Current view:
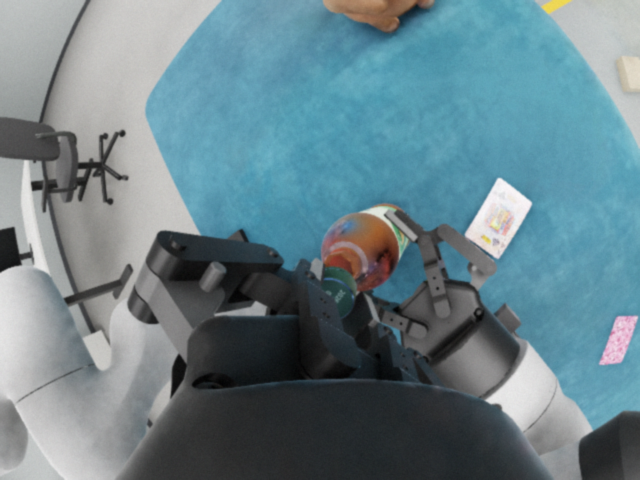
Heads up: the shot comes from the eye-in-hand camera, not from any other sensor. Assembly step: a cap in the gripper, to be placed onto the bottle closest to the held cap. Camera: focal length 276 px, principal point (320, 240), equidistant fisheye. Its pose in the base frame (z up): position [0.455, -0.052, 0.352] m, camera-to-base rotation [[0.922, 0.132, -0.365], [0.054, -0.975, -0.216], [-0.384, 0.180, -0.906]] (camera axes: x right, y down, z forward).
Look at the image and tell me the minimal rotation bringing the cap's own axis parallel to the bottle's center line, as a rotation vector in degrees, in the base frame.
[-6, -13, 0]
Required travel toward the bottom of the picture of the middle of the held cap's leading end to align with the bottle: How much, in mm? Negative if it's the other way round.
-6.7
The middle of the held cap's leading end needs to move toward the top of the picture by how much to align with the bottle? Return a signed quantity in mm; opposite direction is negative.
+6.7
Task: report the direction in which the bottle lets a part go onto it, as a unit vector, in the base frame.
[0.00, 0.00, -1.00]
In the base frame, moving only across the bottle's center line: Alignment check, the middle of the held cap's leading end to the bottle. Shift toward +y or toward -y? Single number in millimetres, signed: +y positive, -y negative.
+6.6
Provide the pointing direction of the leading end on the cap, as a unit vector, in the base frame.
[-0.22, 0.10, -0.97]
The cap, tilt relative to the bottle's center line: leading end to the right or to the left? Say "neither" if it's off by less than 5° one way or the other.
left
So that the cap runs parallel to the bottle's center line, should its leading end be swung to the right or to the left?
right
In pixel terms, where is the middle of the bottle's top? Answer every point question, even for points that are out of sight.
(338, 270)
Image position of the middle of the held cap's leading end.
(333, 287)
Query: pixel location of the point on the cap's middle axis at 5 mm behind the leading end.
(332, 291)
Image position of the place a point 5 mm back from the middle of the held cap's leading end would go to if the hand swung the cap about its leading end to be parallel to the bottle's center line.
(330, 290)
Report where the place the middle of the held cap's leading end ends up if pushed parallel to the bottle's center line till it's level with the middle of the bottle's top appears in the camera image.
(341, 280)
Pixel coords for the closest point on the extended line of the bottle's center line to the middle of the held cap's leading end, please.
(330, 276)
